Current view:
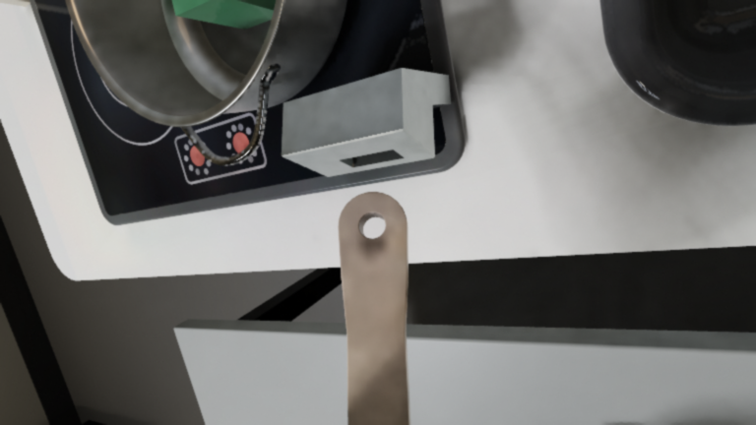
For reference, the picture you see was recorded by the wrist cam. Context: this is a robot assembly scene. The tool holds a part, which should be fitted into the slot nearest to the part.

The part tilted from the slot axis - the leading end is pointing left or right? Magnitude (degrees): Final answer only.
Left, 1°

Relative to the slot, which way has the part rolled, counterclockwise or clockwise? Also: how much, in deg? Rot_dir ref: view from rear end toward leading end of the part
Clockwise, 21°
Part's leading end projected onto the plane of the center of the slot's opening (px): (372, 138)
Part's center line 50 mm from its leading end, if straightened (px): (375, 378)

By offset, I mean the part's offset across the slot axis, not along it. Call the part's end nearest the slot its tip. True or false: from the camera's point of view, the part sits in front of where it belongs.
True
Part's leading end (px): (373, 194)
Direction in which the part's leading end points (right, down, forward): [-0.03, -0.98, 0.20]
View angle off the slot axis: 70°

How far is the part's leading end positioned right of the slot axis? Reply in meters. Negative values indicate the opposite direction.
0.000
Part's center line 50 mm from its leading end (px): (378, 378)
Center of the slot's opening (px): (371, 159)
